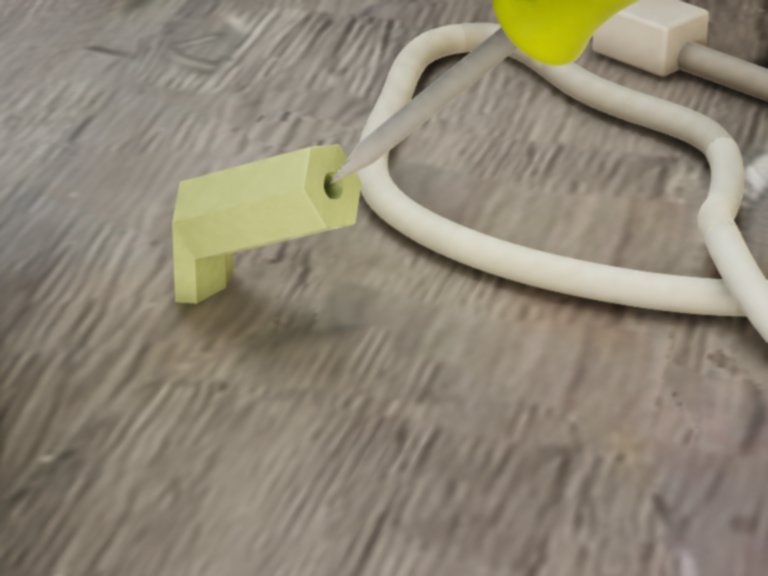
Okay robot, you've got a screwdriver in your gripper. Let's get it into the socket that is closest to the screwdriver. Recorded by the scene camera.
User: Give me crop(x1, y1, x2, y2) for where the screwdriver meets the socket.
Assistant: crop(320, 90, 450, 220)
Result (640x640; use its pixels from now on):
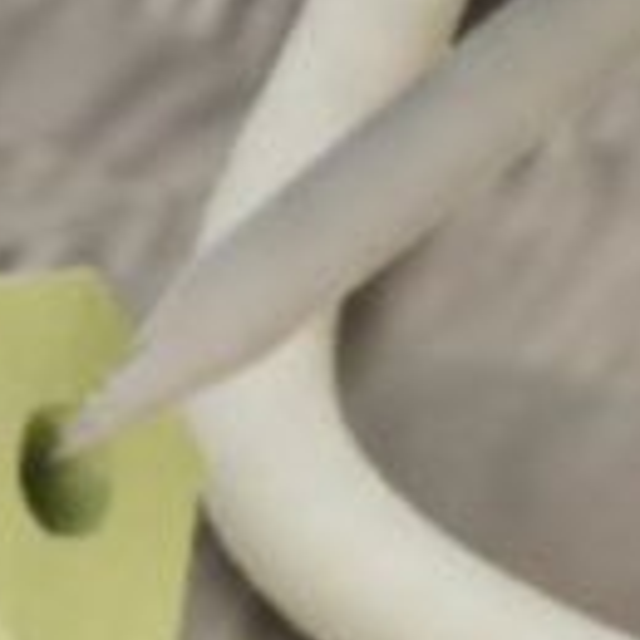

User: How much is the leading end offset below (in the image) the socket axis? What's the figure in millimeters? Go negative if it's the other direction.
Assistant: -2

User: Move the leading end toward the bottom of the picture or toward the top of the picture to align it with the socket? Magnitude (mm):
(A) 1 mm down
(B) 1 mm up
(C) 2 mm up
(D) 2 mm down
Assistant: D

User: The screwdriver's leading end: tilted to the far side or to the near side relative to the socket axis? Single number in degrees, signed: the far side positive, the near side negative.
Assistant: 6

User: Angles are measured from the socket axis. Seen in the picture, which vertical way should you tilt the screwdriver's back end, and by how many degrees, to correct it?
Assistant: Down, 18°

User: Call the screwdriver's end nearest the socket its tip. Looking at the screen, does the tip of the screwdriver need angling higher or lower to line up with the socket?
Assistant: Higher

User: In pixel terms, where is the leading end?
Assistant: x=75, y=433

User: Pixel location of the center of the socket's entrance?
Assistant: x=65, y=470

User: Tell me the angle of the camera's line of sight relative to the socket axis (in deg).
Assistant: 52°

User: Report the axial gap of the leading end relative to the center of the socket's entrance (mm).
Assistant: 1 mm

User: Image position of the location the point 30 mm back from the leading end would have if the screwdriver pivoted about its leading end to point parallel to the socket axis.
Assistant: x=578, y=304

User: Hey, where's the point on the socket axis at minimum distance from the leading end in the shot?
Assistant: x=85, y=465

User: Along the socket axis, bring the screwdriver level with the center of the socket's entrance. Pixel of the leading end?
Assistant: x=55, y=438
